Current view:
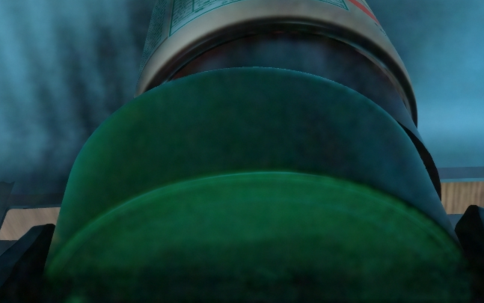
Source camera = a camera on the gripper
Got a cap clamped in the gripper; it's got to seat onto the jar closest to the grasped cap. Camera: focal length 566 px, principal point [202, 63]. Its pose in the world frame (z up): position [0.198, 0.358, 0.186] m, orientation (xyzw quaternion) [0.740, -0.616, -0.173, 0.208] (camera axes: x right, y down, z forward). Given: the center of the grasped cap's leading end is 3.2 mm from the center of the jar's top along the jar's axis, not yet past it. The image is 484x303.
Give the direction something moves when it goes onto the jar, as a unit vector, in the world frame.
[0.00, 0.00, -1.00]

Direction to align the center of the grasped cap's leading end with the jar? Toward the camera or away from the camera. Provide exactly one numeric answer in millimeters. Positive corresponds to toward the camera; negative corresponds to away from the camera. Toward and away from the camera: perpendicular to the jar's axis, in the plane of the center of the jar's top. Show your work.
Leading end at [245, 219], jar at [286, 218]
Gap along the axis ≈ 3.2 mm
Pushed straight on, it lands at [243, 206]
Its miss has a component of 16.7 px toward the camera
Scale that way ≈ 3.69 px/mm
Offset = 16.7 / 3.69 = 4.5 mm
So: -4.5

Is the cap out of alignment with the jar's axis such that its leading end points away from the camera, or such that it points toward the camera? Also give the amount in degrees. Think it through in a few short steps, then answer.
If it were straight, the cap would be seen about 47° from end-on
It's seen about 46° from end-on
Its tail end leans 47 - 46 = 1° toward the camera, so its leading end points away from the camera
So: 1° away

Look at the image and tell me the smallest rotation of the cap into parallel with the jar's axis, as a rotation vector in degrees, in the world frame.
[0, -1, 0]

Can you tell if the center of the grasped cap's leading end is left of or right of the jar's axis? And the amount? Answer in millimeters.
7.9 mm left

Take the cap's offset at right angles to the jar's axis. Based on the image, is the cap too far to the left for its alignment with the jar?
Yes

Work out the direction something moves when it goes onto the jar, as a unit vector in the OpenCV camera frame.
[0.00, -0.52, 0.85]
